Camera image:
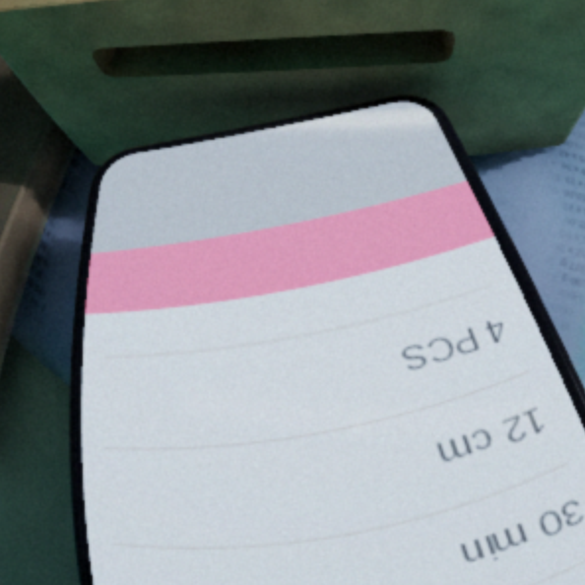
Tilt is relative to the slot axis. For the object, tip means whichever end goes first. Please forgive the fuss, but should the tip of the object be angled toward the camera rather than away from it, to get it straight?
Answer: Yes
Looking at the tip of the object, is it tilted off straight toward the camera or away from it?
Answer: Away
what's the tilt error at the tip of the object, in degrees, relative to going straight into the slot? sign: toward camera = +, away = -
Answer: -14°
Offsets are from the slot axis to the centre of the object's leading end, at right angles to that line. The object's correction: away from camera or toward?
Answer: Toward the camera.
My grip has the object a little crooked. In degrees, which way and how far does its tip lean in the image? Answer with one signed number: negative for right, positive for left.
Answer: 8°
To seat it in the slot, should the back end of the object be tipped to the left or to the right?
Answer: left
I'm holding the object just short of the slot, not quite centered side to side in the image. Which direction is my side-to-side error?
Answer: Rightward.
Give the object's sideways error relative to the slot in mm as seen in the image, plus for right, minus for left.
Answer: +1.7 mm
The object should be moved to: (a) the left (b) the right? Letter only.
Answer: a
